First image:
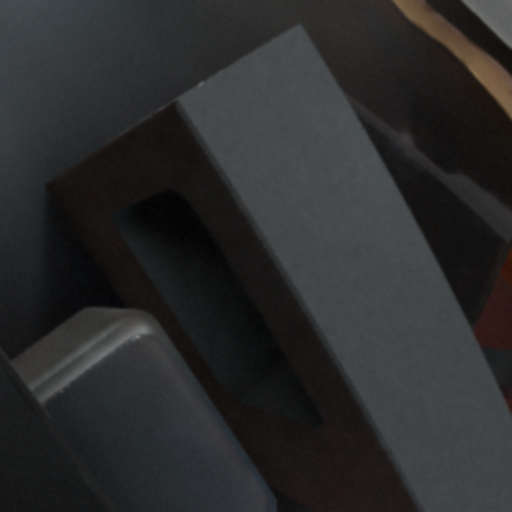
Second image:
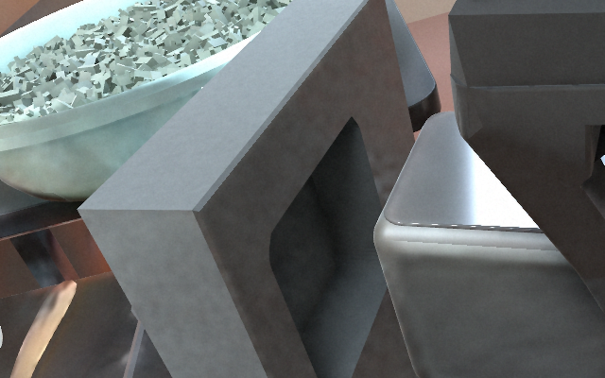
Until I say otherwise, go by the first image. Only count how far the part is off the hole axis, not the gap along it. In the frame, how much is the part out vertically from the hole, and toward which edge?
11.6 mm, toward the bottom edge

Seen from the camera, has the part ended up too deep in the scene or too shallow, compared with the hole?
Too deep
